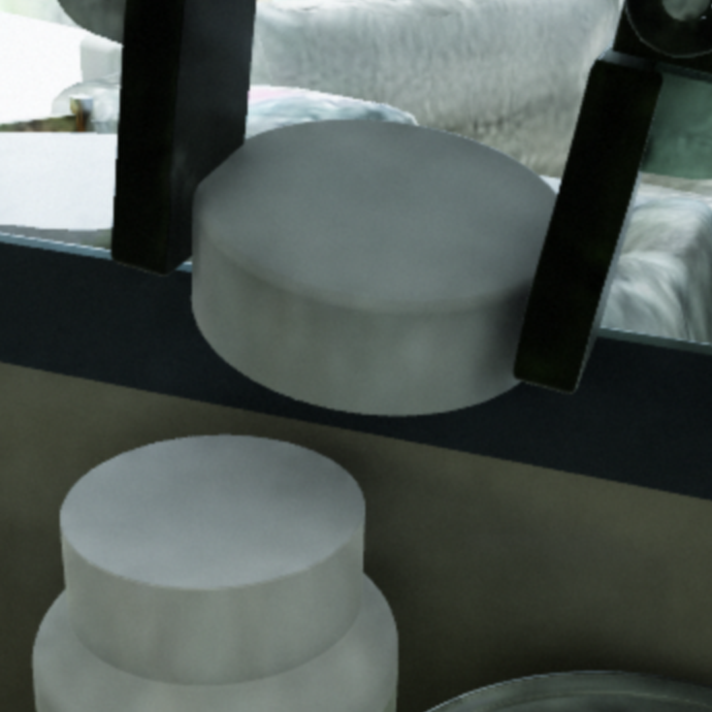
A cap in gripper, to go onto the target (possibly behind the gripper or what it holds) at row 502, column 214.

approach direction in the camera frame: [-0.02, 0.92, 0.40]
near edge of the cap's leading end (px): [381, 418]
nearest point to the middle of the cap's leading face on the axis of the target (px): [208, 314]
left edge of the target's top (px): [60, 503]
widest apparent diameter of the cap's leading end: 360 px
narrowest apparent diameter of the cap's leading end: 201 px
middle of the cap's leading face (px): [372, 303]
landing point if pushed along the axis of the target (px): [367, 486]
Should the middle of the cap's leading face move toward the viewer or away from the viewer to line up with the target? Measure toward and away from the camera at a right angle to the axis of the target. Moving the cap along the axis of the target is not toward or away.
toward
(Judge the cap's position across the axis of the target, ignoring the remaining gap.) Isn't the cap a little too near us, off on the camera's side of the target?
No
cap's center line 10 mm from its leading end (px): [381, 238]
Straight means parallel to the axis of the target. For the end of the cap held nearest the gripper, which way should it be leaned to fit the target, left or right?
left
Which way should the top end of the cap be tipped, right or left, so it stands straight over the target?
It should be tipped left.
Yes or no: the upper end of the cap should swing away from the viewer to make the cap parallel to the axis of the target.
yes
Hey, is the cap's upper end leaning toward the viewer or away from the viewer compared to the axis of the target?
toward
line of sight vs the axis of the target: 59.8°
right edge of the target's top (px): [365, 501]
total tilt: 14.0°
